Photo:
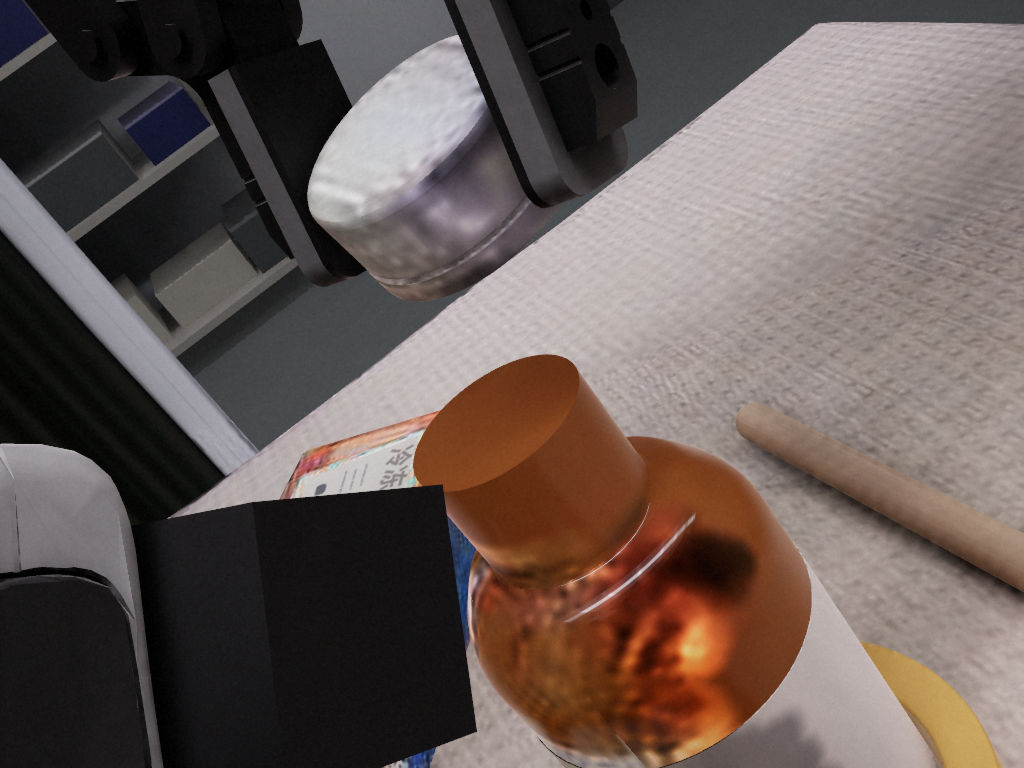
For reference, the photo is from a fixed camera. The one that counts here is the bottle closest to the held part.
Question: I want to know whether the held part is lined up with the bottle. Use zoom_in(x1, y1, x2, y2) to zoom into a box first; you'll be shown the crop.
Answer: zoom_in(230, 30, 860, 660)
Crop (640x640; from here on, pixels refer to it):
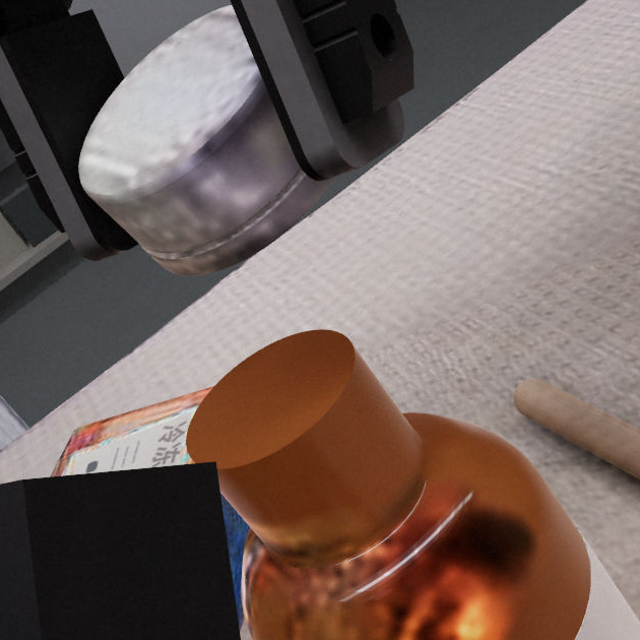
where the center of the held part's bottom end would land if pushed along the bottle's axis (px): (354,332)
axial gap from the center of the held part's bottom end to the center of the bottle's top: 34.0 mm
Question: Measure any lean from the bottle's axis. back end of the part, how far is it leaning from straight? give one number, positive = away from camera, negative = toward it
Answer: -9°
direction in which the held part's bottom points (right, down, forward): [0.58, 0.56, 0.59]
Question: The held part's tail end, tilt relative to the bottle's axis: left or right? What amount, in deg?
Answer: left, 8 degrees
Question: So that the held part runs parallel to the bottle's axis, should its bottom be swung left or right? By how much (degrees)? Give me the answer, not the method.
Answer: left, 8 degrees
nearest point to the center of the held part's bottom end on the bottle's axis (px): (157,243)
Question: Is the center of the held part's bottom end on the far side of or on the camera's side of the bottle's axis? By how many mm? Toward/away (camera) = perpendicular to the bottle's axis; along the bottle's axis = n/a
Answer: far side, 1.3 mm
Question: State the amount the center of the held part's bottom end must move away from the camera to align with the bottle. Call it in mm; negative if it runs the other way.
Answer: -1.3
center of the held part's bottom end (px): (251,175)
